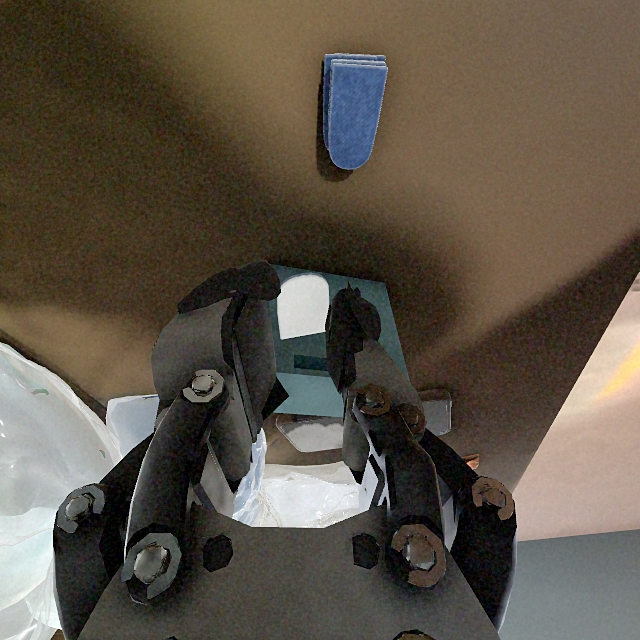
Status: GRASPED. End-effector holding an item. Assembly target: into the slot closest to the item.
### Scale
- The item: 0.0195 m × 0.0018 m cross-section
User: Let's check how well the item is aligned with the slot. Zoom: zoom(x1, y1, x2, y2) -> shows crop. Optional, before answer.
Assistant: zoom(170, 240, 370, 440)
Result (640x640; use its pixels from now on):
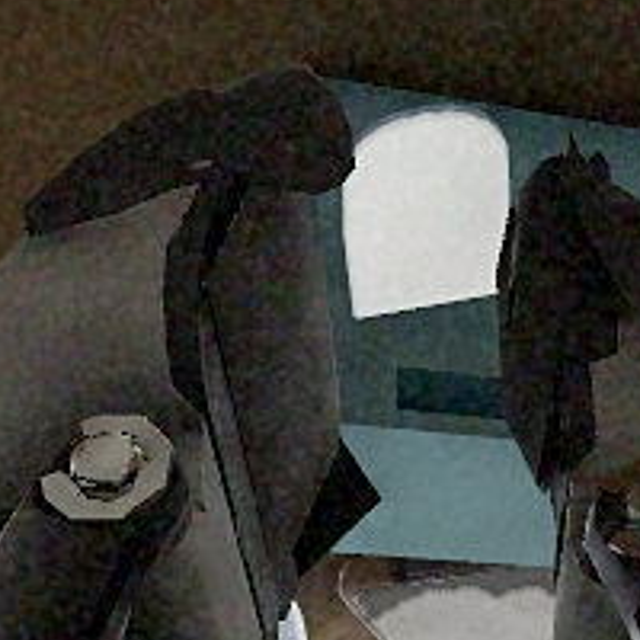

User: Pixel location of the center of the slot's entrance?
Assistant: (480, 396)

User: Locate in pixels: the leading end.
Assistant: (429, 300)

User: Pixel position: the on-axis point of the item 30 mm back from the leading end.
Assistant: (425, 154)

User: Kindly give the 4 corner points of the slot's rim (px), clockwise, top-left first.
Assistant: (395, 366), (558, 383), (563, 425), (396, 408)

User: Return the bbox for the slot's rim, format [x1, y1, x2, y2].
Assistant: [395, 366, 563, 425]

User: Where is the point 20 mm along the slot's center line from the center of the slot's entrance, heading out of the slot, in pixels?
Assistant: (518, 313)

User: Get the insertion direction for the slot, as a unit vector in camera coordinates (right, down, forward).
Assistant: [-0.26, 0.64, 0.72]

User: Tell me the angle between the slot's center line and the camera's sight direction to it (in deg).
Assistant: 37 deg

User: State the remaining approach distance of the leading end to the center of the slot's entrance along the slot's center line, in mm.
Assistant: 24.5 mm

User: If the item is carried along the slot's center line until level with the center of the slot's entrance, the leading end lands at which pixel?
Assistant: (390, 406)

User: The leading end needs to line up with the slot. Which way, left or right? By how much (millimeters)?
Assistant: right, 11.3 mm

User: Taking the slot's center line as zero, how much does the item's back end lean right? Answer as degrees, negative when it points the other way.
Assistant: -10

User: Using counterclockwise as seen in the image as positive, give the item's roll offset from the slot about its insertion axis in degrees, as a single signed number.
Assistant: 11

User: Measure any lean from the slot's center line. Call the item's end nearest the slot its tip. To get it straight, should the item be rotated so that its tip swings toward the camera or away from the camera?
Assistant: Toward the camera

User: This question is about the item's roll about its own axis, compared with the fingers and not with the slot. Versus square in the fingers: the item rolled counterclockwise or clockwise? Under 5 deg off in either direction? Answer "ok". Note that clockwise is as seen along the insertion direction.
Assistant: counterclockwise

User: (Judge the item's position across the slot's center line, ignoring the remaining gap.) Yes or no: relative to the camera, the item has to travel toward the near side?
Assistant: No

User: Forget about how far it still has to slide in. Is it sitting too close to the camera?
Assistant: Yes
